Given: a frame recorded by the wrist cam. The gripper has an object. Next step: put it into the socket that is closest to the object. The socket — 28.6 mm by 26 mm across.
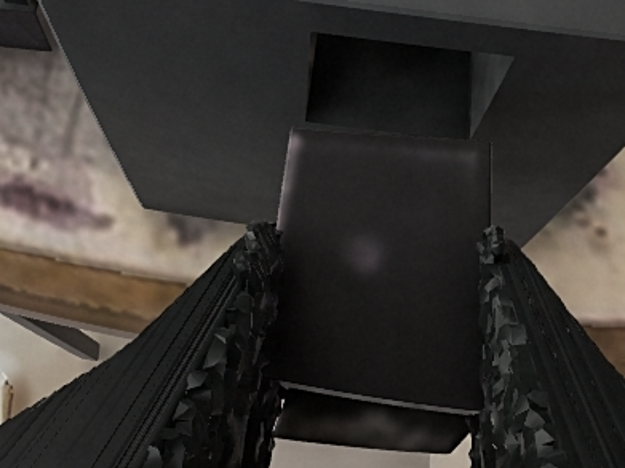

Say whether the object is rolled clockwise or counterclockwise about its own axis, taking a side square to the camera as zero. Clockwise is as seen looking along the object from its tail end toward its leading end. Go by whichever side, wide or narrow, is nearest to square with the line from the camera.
Counterclockwise

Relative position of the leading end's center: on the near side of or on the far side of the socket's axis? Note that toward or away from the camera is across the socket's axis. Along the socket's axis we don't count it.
Far side

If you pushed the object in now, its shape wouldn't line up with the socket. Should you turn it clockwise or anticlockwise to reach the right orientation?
Turn it clockwise.

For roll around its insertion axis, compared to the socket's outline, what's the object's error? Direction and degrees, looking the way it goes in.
Counterclockwise 8°

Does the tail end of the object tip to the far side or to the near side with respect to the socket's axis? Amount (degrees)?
1° to the far side
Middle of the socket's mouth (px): (399, 93)
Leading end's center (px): (392, 170)
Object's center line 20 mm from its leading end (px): (379, 313)
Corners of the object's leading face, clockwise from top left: (290, 124), (492, 139), (474, 205), (313, 193)
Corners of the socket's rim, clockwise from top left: (310, 31), (514, 56), (469, 140), (304, 121)
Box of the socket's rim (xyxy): [304, 31, 514, 140]

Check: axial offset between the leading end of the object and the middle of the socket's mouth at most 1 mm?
No
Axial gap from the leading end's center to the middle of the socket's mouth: 11.0 mm
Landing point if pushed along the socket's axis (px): (398, 99)
